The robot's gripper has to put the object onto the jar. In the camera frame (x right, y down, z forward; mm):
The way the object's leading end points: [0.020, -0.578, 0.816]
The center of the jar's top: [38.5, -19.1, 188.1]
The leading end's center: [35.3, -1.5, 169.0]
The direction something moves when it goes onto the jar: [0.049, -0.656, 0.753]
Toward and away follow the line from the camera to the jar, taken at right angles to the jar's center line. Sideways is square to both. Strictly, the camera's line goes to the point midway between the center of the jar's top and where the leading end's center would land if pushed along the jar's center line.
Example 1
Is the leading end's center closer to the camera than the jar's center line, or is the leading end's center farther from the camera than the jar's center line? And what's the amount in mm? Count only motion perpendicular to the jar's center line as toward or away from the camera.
Farther, 0.2 mm
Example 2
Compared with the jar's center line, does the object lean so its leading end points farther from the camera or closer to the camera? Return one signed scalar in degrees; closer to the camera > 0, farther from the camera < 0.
-5.1
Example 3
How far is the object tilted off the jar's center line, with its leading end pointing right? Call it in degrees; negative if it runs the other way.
-3.1
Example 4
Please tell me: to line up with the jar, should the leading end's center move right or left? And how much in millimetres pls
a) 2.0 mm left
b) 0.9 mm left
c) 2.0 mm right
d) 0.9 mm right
c
